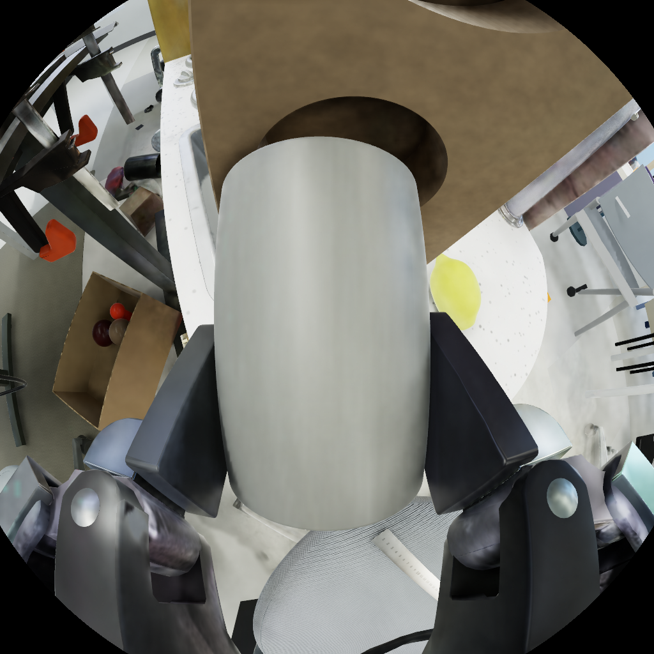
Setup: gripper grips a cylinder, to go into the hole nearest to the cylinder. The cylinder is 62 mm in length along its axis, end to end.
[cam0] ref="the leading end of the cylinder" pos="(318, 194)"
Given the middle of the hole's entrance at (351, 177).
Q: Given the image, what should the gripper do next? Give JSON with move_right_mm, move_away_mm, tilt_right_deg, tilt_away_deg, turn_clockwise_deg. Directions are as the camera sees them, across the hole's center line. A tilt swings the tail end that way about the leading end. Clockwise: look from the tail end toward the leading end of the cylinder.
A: {"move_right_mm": 7.5, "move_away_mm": -1.4, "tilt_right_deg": 0, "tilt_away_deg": -11, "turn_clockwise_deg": 0}
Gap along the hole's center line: 4 mm
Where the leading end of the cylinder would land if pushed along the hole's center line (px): (318, 182)
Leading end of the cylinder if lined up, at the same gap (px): (352, 189)
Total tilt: 11°
